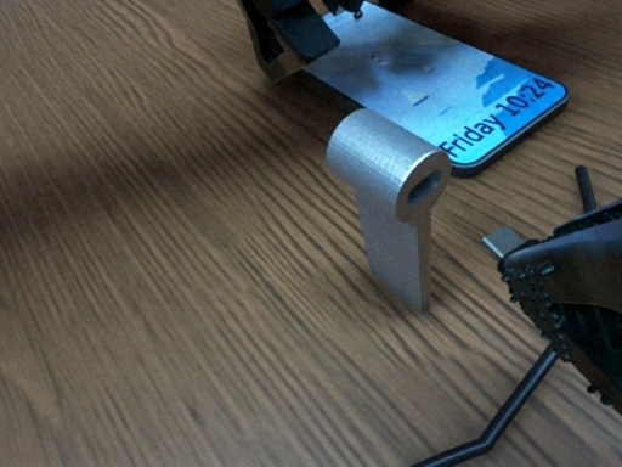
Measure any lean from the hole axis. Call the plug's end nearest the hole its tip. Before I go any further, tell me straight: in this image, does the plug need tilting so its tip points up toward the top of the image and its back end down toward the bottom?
No

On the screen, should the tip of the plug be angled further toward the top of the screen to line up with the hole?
No

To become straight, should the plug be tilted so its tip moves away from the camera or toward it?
It should be tilted so its tip moves toward the camera.

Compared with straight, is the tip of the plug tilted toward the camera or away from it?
The tip is tilted 7° away from the camera.
